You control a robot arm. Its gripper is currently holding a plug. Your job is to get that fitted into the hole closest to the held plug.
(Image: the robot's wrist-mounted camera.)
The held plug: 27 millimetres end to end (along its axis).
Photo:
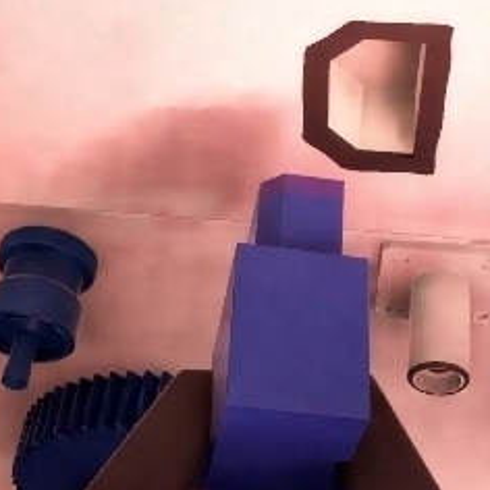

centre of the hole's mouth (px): [373, 101]
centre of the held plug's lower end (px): [290, 224]
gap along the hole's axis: 15.4 mm
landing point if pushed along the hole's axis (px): [304, 114]

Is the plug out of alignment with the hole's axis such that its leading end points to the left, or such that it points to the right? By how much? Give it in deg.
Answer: left, 3.8°

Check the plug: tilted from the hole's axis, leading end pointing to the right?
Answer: no

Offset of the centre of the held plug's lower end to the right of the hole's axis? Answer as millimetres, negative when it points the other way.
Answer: -7.5

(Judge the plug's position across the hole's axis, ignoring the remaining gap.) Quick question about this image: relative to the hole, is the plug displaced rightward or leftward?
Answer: It's displaced leftward.

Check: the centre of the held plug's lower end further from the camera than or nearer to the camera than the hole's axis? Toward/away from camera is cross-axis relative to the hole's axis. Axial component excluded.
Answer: further
